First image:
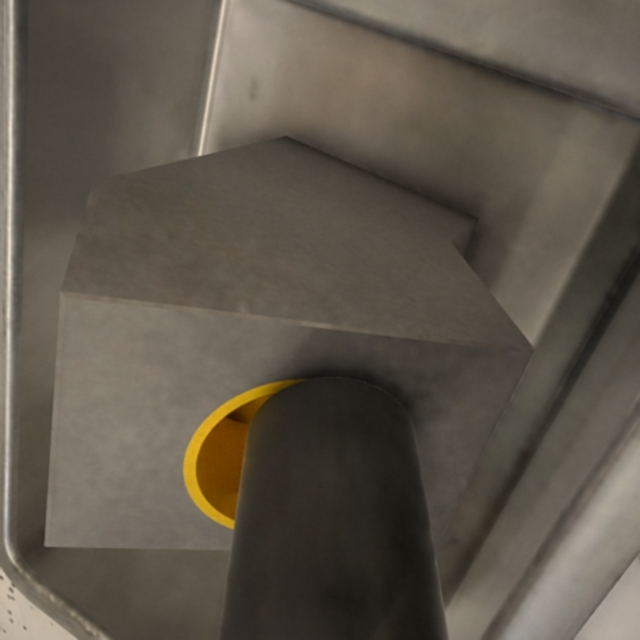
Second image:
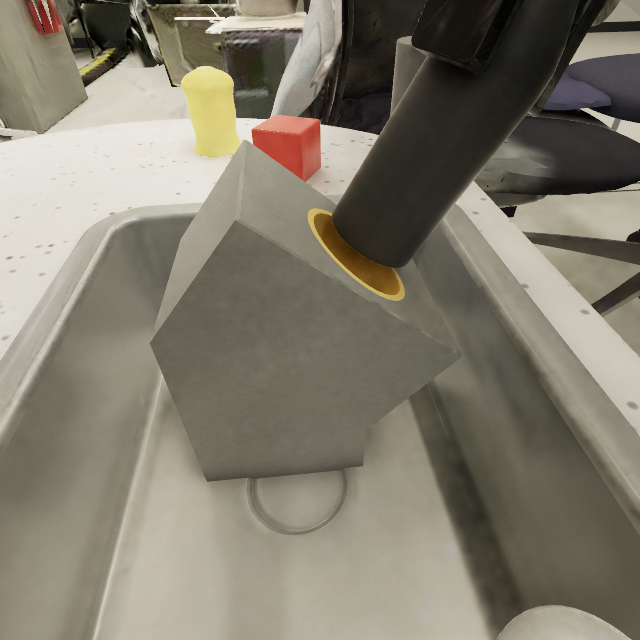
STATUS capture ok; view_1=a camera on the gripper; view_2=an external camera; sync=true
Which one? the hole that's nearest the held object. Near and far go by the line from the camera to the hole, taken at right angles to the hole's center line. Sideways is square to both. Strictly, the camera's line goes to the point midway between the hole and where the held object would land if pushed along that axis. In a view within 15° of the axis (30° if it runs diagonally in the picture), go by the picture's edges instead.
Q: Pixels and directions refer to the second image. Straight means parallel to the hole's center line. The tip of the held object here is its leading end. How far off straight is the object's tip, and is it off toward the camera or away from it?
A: 8°, away from the camera

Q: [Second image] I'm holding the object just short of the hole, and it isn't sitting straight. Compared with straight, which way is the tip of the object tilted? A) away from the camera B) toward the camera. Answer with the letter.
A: A

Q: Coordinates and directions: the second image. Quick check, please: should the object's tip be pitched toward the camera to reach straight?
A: Yes

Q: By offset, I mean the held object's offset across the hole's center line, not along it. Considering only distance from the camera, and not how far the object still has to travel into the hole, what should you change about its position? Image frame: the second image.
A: Move it closer to the camera

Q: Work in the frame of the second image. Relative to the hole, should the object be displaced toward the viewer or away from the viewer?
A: Toward the viewer

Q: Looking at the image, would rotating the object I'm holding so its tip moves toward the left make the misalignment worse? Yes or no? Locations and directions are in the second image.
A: No

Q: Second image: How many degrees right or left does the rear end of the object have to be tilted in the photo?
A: 7° right.
